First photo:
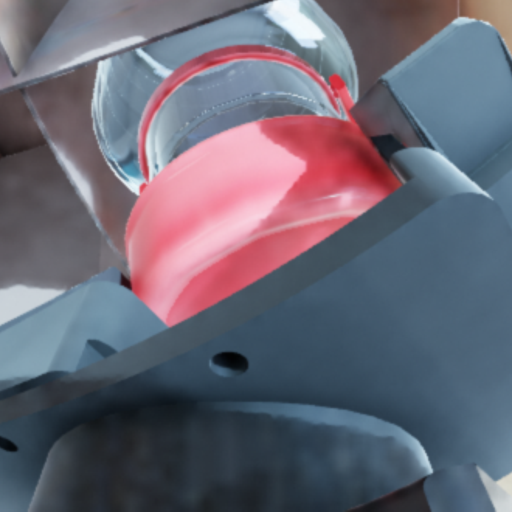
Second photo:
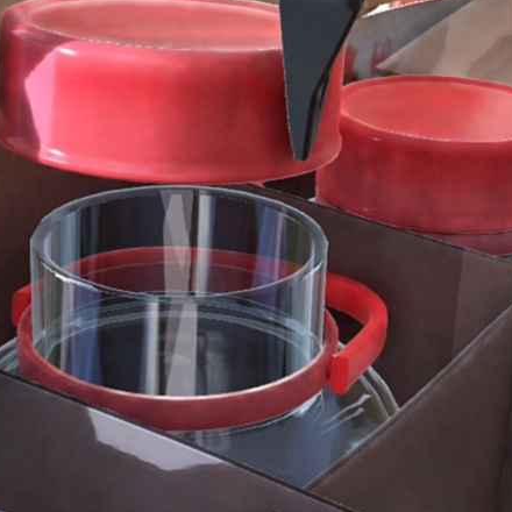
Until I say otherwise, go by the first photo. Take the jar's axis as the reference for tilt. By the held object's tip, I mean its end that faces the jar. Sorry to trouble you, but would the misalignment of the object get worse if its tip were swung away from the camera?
No

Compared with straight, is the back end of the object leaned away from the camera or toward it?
Away from the camera

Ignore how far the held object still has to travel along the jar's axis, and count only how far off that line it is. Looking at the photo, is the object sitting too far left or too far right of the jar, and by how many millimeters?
Too far left, 2 mm

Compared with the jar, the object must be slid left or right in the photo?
Right

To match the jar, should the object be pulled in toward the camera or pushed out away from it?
Pushed out
